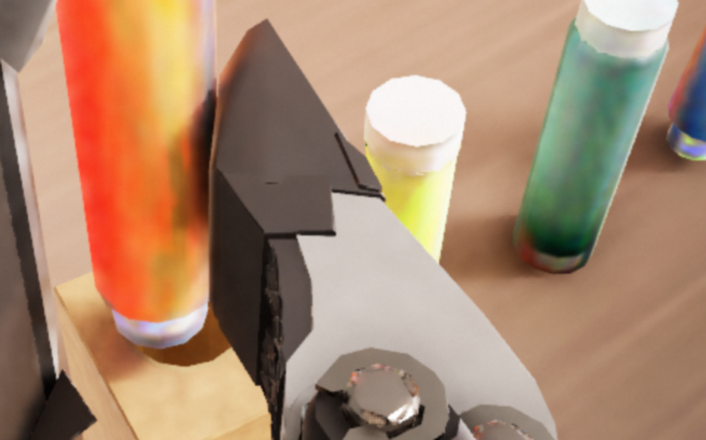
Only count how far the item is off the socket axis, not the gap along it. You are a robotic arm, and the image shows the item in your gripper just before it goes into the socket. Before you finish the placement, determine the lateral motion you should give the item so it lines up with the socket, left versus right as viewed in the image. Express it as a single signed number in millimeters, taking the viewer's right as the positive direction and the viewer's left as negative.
+3.1 mm

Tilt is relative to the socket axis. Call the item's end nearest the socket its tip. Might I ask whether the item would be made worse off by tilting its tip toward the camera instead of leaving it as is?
Yes

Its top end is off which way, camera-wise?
Away from the camera.

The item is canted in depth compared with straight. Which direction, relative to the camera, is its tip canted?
Toward the camera

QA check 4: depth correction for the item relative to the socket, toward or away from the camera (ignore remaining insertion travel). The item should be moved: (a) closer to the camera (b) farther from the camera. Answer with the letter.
b

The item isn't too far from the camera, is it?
No, it isn't.

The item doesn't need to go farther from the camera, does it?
Yes, it does.
